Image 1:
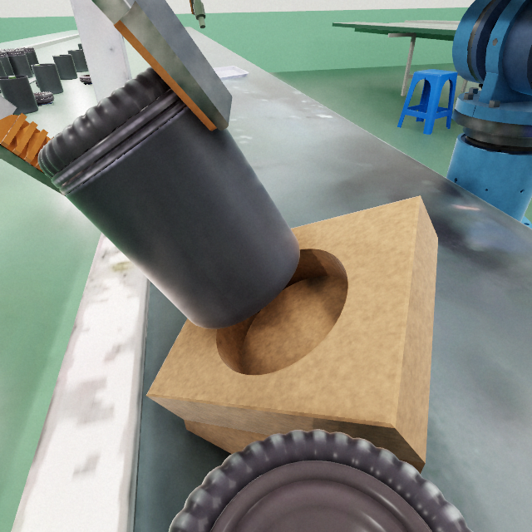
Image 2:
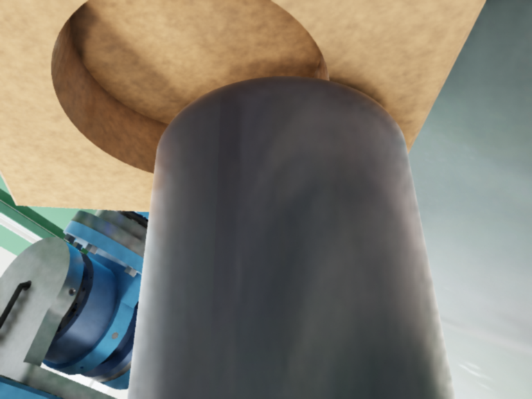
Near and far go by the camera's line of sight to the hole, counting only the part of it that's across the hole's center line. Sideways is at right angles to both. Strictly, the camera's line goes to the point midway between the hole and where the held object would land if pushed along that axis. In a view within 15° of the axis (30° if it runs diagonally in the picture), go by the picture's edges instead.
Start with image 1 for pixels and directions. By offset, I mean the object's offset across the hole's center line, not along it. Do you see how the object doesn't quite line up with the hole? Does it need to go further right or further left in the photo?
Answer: It needs to go further right.
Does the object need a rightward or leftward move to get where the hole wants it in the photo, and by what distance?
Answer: Rightward, 3.0 mm
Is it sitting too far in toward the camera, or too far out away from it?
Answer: Too far out away from it
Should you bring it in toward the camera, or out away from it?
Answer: In toward the camera
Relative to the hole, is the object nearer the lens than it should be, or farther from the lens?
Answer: Farther
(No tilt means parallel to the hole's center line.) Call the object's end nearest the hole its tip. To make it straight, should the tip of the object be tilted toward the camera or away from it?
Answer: The tip should be tilted 4° away from the camera.
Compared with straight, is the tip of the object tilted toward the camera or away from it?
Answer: The tip is tilted 4° toward the camera.
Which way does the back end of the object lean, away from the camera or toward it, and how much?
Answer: Away from the camera, 4 degrees.
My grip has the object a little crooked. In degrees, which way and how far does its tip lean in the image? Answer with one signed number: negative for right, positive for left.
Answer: 3°
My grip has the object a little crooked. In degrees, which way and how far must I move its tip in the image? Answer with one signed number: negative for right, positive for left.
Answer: -3°
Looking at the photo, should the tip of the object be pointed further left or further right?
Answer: It should be pointed further right.
